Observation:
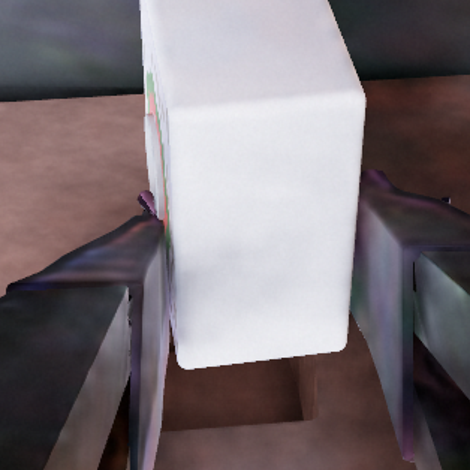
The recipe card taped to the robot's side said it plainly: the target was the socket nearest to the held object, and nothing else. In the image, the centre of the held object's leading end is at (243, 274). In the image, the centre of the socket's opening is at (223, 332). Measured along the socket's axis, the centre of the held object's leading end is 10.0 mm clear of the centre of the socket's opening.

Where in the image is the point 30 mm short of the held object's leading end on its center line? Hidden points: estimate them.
(244, 73)

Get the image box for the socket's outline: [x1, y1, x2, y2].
[132, 245, 326, 433]

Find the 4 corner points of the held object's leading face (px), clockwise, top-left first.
(150, 203), (298, 188), (348, 354), (178, 374)

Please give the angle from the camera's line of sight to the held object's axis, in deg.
45°

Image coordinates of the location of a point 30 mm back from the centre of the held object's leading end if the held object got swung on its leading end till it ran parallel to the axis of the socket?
(243, 72)

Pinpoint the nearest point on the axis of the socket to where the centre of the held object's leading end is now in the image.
(222, 275)

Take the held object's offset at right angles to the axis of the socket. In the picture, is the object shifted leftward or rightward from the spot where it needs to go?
It's shifted rightward.

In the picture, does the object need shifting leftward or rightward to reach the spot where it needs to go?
It needs shifting leftward.

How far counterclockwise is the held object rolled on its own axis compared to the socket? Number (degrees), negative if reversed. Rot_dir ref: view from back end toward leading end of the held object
4

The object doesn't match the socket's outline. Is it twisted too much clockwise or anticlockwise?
anticlockwise

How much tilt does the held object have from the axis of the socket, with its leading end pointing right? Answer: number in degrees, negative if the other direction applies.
0

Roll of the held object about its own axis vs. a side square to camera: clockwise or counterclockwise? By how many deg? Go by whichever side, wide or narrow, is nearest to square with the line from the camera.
Counterclockwise, 10°

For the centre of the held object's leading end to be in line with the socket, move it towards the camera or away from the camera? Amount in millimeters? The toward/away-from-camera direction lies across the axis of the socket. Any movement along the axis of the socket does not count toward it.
Towards, 0.2 mm

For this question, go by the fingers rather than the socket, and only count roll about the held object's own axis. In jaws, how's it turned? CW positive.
-6°

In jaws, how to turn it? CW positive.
+6°
